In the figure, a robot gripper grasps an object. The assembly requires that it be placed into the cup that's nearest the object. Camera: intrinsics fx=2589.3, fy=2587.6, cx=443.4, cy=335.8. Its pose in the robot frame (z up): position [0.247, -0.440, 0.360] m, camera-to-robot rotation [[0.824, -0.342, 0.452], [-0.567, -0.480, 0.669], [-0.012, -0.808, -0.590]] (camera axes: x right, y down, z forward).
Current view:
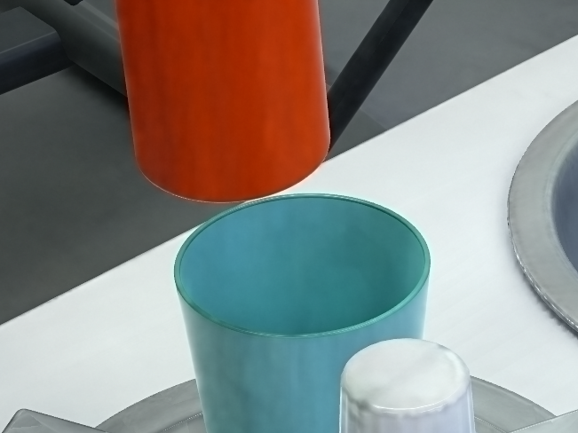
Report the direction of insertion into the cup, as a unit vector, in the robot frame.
[0.00, 0.00, -1.00]
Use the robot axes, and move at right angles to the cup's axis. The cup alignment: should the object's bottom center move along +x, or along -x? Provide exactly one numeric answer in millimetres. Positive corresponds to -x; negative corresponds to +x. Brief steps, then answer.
Move right ≈ 11.3 mm, along [0.87, -0.49, 0.00]
Move farther from the camera ≈ 9.6 mm, along [0.49, 0.87, 0.00]
x: 11.3 × 0.87 + 9.6 × 0.49 = 14.5 mm
So: -14.5
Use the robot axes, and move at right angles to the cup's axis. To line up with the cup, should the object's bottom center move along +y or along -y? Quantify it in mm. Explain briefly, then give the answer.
Move right ≈ 11.3 mm, along [0.87, -0.49, 0.00]
Move farther from the camera ≈ 9.6 mm, along [0.49, 0.87, 0.00]
y: 11.3 × -0.49 + 9.6 × 0.87 = 2.8 mm
So: +y, 2.8 mm
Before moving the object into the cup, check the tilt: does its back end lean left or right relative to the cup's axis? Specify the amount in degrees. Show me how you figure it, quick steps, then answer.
Bottom at (233, 150)
20 mm back along its center line: (223, 54)
If it were straight, that would be at (226, 53)
The difference has a component of 3.9 px left
At about 5.74 px/mm, that's 3.9 / 5.74 = 0.7 mm
Its back end leans asin(0.7 / 20) = 2° that way, so its bottom points right
So: left, 2°
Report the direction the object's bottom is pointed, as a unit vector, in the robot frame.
[0.04, 0.00, -1.00]
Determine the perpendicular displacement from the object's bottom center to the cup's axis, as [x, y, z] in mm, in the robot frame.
[14.6, 2.8, 0.0]
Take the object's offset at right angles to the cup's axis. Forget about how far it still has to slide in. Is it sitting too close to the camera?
Yes
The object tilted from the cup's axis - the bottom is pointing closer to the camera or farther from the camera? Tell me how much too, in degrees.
farther, 1°
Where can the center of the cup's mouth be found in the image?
(302, 262)
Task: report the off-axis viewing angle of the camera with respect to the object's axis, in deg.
57°
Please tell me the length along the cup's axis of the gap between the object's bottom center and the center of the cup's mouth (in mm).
31.8 mm
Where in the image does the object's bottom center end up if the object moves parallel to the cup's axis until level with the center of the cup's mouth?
(243, 295)
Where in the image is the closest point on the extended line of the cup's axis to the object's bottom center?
(294, 119)
